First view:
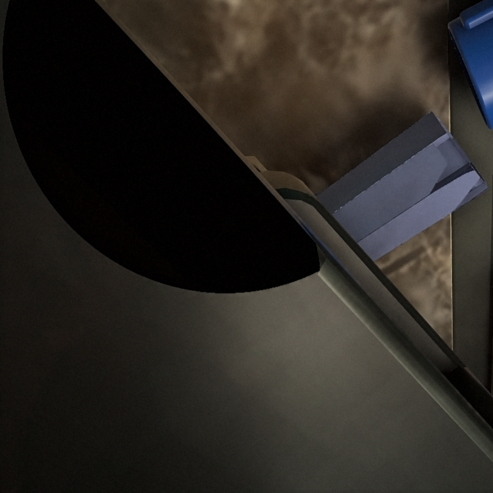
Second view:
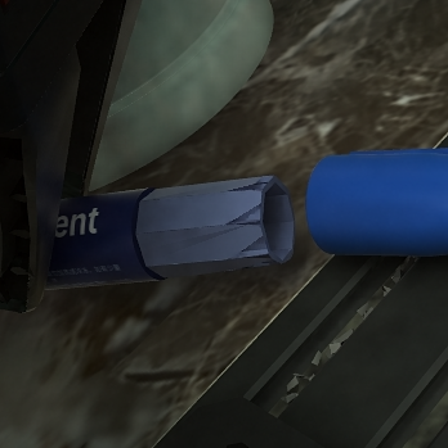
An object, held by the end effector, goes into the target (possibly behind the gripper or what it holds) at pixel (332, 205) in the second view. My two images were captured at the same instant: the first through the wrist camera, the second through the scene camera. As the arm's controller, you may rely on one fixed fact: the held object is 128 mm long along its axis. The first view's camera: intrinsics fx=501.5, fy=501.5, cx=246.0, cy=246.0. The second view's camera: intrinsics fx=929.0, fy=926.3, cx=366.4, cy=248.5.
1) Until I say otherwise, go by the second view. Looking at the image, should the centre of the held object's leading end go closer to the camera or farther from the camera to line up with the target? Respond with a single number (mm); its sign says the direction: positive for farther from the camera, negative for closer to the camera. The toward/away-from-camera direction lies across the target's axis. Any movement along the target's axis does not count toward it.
11

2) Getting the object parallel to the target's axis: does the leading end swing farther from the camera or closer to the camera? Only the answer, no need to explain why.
Closer
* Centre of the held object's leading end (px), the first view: (460,149)
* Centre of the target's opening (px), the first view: (468,77)
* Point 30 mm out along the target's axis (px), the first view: (321,146)
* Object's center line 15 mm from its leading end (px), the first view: (392,195)
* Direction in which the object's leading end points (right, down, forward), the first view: [0.72, -0.53, -0.45]
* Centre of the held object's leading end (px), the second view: (279,220)
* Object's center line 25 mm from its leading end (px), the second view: (169,232)
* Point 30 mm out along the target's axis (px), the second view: (218,205)
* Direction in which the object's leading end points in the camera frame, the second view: [0.95, -0.09, -0.31]
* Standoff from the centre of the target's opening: 6 mm
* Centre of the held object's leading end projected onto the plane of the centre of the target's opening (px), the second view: (302,220)
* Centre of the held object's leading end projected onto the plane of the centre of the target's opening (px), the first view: (492,136)
